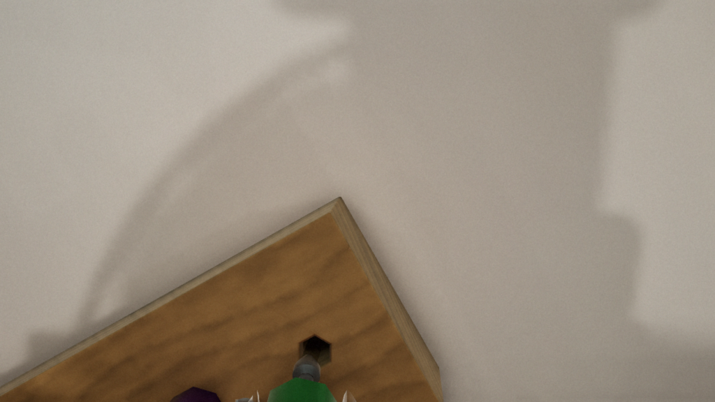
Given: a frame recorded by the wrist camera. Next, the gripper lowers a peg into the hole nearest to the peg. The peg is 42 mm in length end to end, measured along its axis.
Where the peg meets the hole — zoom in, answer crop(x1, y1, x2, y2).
crop(250, 252, 400, 402)
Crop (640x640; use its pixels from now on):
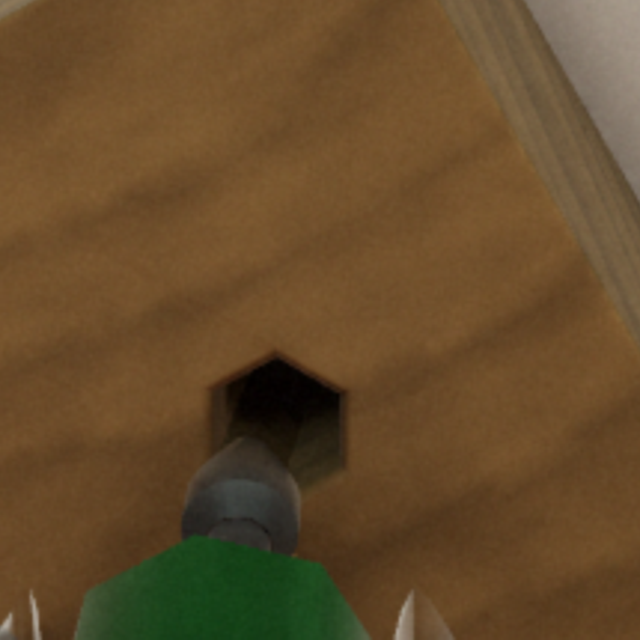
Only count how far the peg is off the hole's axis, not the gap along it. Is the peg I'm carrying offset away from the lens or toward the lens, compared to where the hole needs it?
It's offset toward the lens.
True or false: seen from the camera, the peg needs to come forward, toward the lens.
False
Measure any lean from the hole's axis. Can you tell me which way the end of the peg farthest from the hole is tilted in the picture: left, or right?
Right
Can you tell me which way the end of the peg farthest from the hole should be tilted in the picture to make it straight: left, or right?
Left
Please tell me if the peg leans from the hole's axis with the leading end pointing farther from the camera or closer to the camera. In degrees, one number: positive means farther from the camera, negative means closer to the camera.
-8.0
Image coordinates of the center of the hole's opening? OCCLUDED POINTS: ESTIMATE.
(275, 430)
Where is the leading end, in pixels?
(249, 452)
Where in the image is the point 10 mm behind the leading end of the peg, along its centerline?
(233, 585)
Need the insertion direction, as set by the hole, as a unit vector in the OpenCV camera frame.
[0.06, -0.13, 0.99]
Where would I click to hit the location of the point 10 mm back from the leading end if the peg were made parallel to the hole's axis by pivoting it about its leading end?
(215, 543)
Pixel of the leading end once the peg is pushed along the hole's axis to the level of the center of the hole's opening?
(281, 367)
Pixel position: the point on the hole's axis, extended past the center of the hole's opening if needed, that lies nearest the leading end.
(243, 520)
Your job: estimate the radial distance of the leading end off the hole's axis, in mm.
2.9 mm
